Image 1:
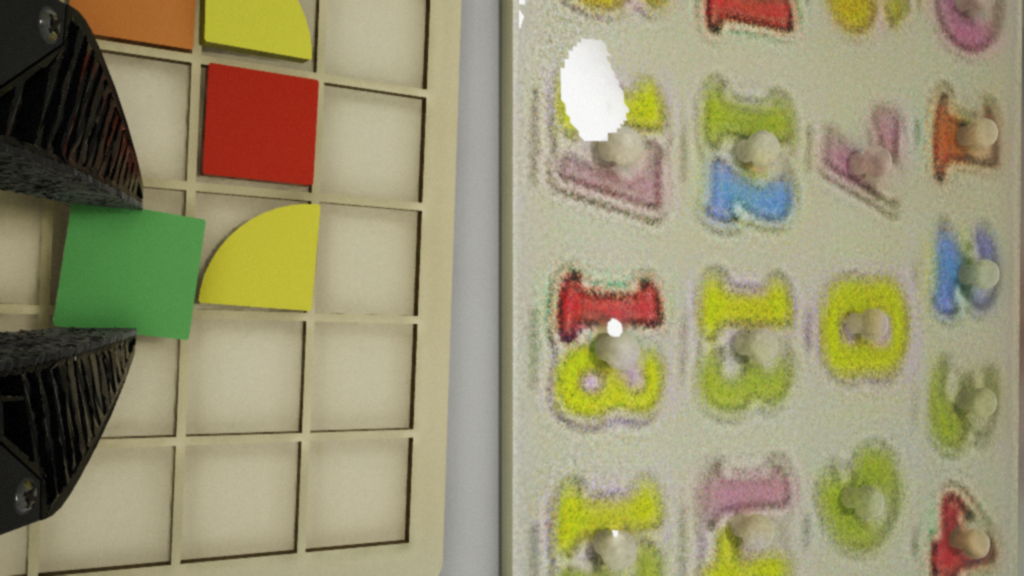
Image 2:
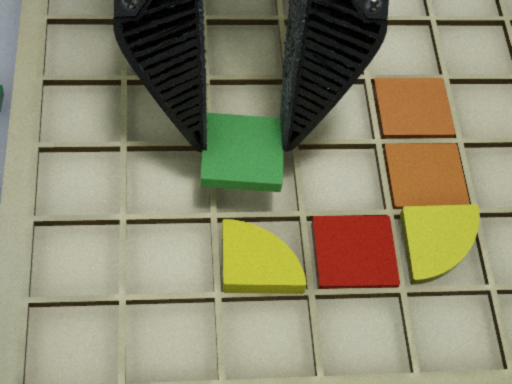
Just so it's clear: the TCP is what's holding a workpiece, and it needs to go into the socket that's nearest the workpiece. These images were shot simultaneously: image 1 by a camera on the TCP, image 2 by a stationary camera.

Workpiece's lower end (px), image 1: x=130, y=270
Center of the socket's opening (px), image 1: x=120, y=245
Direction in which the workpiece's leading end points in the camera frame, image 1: [-0.47, -0.01, 0.88]
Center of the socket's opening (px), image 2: x=255, y=177
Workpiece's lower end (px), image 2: x=242, y=155
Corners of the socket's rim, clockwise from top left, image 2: x=212, y=144, x=292, y=144, x=299, y=211, x=216, y=212
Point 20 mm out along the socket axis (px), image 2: x=260, y=143
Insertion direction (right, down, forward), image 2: [-0.08, 0.54, 0.84]
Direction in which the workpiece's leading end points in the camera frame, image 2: [-0.08, 0.53, 0.84]
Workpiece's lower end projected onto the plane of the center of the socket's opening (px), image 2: x=239, y=180
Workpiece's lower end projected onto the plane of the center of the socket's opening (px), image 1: x=125, y=271
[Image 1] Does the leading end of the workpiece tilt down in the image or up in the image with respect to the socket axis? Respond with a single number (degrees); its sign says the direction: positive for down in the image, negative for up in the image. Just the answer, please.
0
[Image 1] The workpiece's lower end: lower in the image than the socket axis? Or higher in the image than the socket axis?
Lower
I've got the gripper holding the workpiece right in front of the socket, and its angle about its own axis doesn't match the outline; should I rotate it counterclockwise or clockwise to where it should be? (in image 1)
Rotate it 6° counterclockwise.
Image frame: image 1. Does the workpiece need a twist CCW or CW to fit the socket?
It needs a 6° twist CCW.
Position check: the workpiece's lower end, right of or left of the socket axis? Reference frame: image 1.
Right
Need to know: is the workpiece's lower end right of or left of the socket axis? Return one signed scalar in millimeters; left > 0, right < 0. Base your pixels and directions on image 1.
-1
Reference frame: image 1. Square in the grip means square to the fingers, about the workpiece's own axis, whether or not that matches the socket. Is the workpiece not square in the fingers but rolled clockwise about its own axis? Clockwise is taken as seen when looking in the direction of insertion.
Yes
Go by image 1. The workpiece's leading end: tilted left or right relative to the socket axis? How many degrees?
Left, 1°
